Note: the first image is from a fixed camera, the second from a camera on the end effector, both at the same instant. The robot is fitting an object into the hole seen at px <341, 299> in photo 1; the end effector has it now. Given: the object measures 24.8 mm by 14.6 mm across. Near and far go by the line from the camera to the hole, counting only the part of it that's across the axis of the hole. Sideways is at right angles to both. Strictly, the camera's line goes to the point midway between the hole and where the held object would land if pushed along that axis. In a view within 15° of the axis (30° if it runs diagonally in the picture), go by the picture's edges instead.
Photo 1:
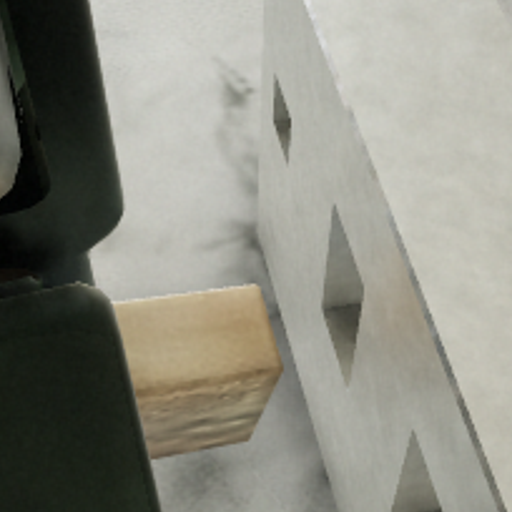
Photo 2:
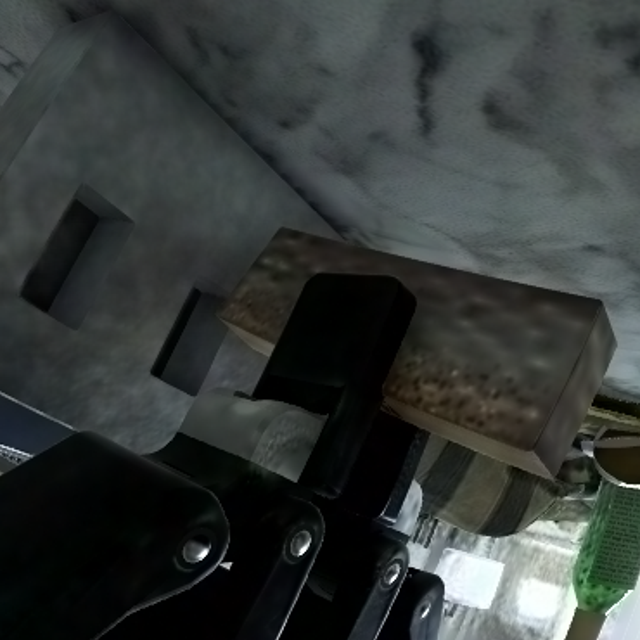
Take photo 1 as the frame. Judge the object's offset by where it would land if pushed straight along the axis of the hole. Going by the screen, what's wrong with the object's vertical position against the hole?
It's low

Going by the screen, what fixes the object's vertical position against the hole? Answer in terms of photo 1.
Bring it higher

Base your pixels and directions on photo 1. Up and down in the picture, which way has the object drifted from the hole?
Down

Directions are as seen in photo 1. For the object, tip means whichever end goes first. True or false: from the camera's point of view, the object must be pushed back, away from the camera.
False

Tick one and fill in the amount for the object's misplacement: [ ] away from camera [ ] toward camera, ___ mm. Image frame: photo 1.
Away from camera, 13.9 mm

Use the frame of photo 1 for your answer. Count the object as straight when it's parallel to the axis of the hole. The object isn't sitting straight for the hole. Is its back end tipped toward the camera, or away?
Toward

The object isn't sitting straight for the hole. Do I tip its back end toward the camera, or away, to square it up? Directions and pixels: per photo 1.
Away

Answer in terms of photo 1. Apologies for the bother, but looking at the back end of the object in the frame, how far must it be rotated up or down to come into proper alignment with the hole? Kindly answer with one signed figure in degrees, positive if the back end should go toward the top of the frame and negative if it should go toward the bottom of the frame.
-2°
